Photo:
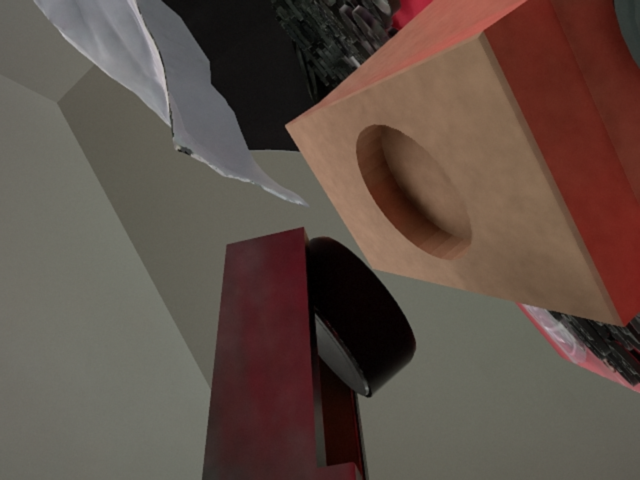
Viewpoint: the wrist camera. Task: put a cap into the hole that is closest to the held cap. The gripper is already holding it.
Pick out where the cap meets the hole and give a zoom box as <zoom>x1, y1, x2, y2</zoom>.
<zoom>220, 50, 550, 380</zoom>
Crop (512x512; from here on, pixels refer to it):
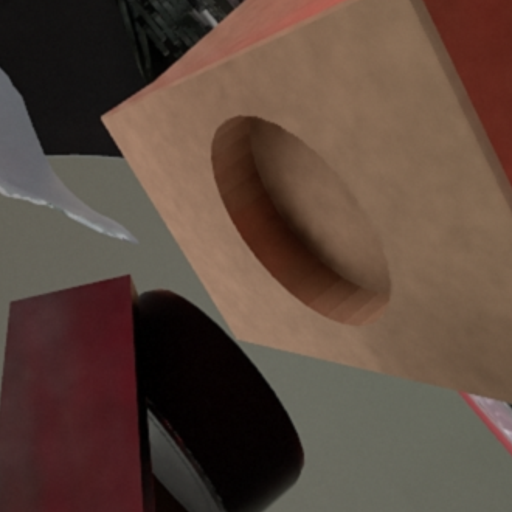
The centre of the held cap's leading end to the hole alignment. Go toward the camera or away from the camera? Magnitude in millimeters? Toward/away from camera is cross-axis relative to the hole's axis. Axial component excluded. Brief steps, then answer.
Leading end at (223, 381), hole at (293, 225)
Gap along the axis ≈ 22.5 mm
Pushed straight in, it lands at (333, 291)
Its miss has a component of 11.5 px away from the camera
Scale that way ≈ 2.98 px/mm
Offset = 11.5 / 2.98 = 3.9 mm
Answer: toward, 3.9 mm
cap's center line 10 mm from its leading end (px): (170, 424)
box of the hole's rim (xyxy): [211, 115, 390, 326]
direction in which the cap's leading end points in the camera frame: [0.77, -0.58, 0.27]
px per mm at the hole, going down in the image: 6.7
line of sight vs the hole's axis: 63°
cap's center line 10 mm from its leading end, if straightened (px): (170, 424)
